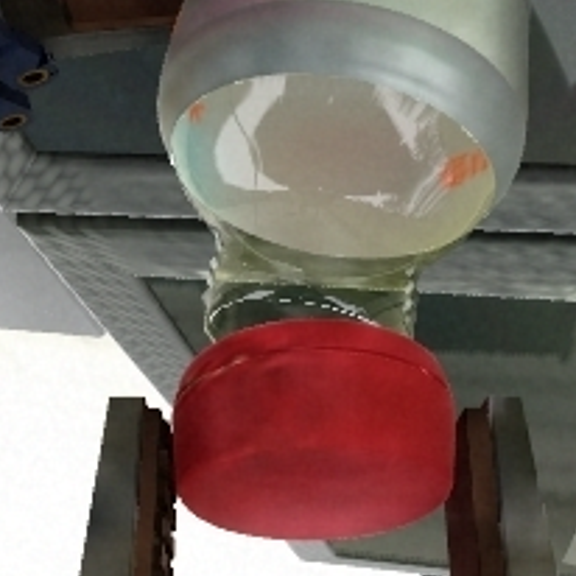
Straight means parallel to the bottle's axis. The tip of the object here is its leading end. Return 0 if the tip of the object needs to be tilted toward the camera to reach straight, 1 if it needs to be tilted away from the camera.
0
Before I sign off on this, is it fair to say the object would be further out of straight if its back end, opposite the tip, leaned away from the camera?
No
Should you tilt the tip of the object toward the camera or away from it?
toward
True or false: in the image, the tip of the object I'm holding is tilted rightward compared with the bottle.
False
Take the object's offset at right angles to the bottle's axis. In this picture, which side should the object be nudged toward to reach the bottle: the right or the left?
It should be nudged toward the left.
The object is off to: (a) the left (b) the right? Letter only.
b
